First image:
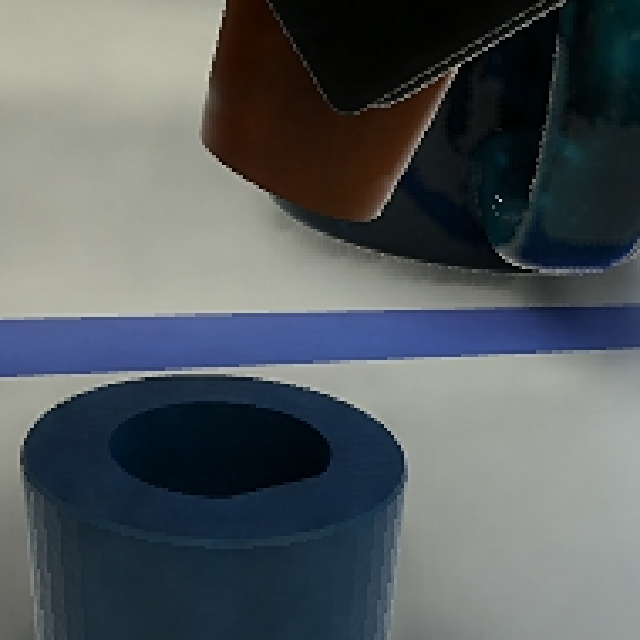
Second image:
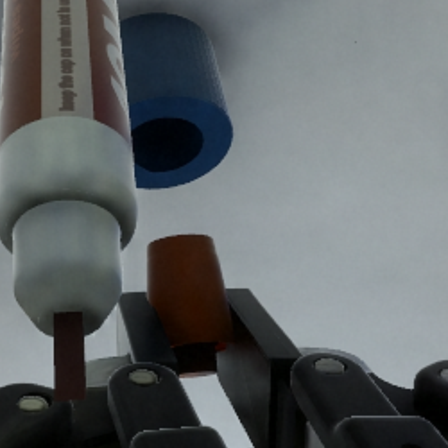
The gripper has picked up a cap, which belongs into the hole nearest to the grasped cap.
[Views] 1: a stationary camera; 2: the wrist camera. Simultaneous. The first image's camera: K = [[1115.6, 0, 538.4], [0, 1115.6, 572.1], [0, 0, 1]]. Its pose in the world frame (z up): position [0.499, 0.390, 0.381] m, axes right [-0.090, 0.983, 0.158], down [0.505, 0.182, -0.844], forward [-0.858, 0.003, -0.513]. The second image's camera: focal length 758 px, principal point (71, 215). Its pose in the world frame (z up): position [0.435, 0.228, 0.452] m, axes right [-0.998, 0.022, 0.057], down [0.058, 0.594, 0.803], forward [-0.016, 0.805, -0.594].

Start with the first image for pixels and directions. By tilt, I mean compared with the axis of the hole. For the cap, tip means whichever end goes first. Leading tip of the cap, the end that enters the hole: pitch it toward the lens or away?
Toward the lens
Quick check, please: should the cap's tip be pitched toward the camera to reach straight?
Yes
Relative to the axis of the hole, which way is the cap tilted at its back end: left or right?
Right
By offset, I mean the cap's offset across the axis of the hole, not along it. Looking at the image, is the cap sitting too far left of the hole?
No
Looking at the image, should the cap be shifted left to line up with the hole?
Yes
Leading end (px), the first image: (292, 172)
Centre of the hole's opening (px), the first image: (223, 446)
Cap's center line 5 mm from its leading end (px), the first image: (314, 111)
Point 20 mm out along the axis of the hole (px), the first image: (226, 219)
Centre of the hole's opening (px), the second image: (162, 146)
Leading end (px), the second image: (180, 243)
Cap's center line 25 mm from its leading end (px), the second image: (193, 359)
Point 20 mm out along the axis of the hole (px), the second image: (174, 215)
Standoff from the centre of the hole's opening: 24 mm
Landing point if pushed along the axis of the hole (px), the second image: (165, 159)
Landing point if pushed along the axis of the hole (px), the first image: (280, 451)
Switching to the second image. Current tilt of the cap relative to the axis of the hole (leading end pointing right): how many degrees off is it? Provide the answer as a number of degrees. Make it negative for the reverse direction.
3
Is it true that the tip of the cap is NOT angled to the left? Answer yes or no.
yes
